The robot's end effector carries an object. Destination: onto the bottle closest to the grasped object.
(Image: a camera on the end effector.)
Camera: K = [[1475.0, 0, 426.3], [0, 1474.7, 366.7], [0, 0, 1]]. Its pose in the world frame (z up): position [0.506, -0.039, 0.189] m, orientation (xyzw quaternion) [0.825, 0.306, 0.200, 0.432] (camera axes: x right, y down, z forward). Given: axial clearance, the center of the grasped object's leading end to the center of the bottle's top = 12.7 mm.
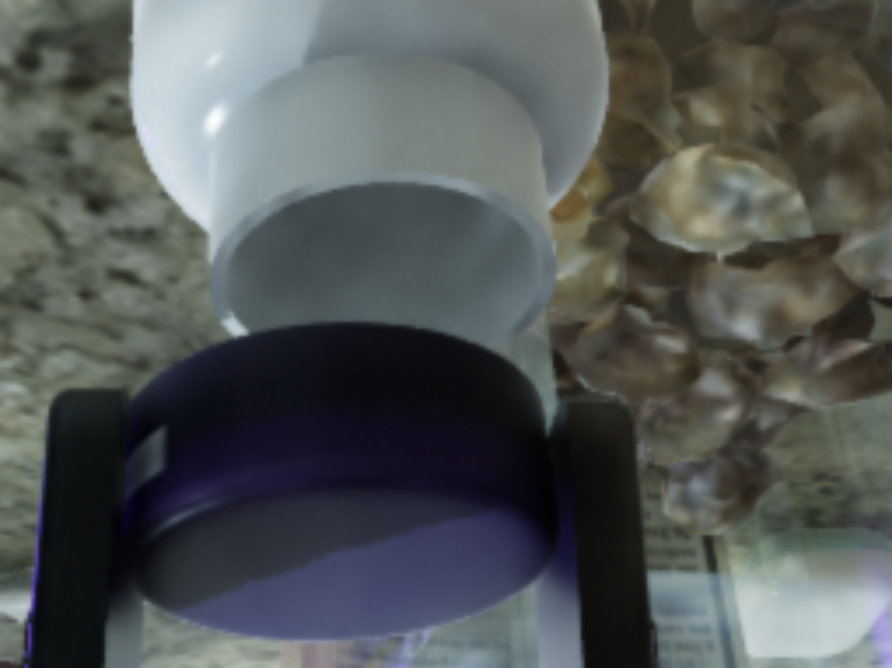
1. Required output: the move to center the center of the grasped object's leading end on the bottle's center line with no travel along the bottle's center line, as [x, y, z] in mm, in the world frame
[0.5, 7.4, 0.0]

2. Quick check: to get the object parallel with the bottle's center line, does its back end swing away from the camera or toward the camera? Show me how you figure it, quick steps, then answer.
Leading end at [335, 428]
10 mm back along its center line: [340, 523]
If it were straight, that would be at [339, 520]
The difference has a component of 3.0 px away from the camera
At about 5.01 px/mm, that's 3.0 / 5.01 = 0.6 mm
Its back end leans asin(0.6 / 10) = 3° that way, so its leading end points toward the camera
Answer: Toward

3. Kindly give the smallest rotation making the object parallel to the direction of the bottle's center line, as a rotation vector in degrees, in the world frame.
[-2, -3, 0]

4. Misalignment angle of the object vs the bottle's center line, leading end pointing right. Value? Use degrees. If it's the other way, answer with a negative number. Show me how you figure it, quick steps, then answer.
Leading end at [335, 428]
10 mm back along its center line: [340, 523]
If it were straight, that would be at [339, 520]
The difference has a component of 0.7 px right
At about 10.85 px/mm, that's 0.7 / 10.85 = 0.1 mm
Its back end leans asin(0.1 / 10) = 1° that way, so its leading end points left
Answer: -1

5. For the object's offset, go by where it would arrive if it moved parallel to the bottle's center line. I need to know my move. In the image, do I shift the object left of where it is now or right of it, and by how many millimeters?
Right of it, 5.3 mm

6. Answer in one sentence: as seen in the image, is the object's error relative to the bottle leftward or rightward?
Its error is leftward.

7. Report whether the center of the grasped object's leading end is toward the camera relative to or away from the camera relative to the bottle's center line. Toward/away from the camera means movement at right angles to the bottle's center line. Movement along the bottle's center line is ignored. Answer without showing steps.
Away

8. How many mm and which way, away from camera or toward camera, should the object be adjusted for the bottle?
5.2 mm toward the camera.

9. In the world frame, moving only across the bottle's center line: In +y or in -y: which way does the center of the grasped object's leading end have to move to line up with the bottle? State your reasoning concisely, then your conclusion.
Move right ≈ 5.3 mm, along [0.74, 0.67, 0.00]
Move away from the camera ≈ -5.2 mm, along [0.67, -0.74, 0.00]
y: 5.3 × 0.67 + -5.2 × -0.74 = 7.4 mm
Answer: +y
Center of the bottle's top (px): [384, 286]
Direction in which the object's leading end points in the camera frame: [-0.07, -0.87, 0.50]
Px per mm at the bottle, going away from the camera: 6.1
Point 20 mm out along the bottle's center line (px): [395, 464]
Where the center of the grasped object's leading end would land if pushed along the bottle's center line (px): [331, 319]
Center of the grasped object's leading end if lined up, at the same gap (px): [390, 396]
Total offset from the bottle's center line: 7.4 mm
